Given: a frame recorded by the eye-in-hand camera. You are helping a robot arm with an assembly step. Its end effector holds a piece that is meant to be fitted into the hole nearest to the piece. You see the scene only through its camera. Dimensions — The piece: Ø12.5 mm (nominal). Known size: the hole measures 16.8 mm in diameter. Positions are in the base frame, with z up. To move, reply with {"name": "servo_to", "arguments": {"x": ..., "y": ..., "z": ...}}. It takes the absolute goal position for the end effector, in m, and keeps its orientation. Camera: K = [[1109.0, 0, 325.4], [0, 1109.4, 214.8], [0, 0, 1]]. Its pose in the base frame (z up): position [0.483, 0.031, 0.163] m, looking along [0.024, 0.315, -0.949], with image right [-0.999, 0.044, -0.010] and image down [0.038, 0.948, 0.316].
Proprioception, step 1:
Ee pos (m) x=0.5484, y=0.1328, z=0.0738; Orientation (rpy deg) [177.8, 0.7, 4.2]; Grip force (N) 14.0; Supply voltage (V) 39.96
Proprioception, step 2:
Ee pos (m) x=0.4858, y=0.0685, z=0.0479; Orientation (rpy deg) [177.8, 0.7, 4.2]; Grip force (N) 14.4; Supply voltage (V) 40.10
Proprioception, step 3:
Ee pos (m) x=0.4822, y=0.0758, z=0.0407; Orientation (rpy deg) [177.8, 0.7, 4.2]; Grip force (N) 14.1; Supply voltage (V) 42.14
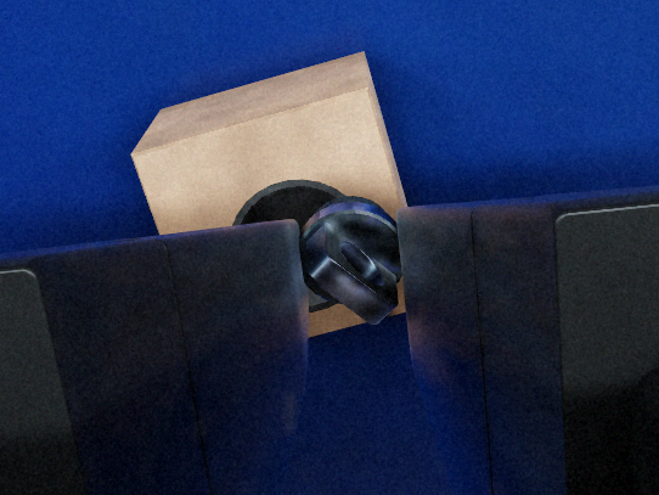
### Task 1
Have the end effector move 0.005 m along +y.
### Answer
{"name": "servo_to", "arguments": {"x": 0.4822, "y": 0.0808, "z": 0.0407}}
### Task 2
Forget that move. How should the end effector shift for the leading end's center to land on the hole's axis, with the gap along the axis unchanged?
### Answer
{"name": "servo_to", "arguments": {"x": 0.4889, "y": 0.0821, "z": 0.0407}}
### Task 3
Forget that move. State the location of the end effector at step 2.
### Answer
x=0.4858, y=0.0685, z=0.0479
